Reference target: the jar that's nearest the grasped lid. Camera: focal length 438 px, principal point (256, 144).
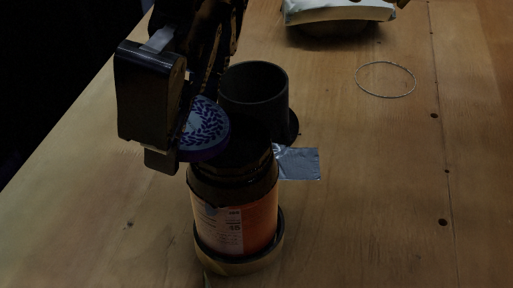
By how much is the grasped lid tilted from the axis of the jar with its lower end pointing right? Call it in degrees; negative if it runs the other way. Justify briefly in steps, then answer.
Lower end at (183, 128)
10 mm back along its center line: (184, 117)
If it were straight, that would be at (181, 117)
The difference has a component of 3.8 px right
At about 1.49 px/mm, that's 3.8 / 1.49 = 2.6 mm
Its top leans asin(2.6 / 10) = 15° that way, so its lower end points left
Answer: -15
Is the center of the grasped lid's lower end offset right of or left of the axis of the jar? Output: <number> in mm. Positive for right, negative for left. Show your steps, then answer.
Lower end at (183, 128), jar at (230, 138)
Gap along the axis ≈ 15.8 mm
Pushed straight on, it lands at (185, 144)
Its miss has a component of 44.7 px left
Scale that way ≈ 1.39 px/mm
Offset = 44.7 / 1.39 = 32.2 mm
Answer: -32.2
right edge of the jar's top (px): (270, 133)
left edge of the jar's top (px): (189, 144)
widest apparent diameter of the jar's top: 81 px
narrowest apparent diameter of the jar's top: 55 px
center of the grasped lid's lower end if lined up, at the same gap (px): (228, 122)
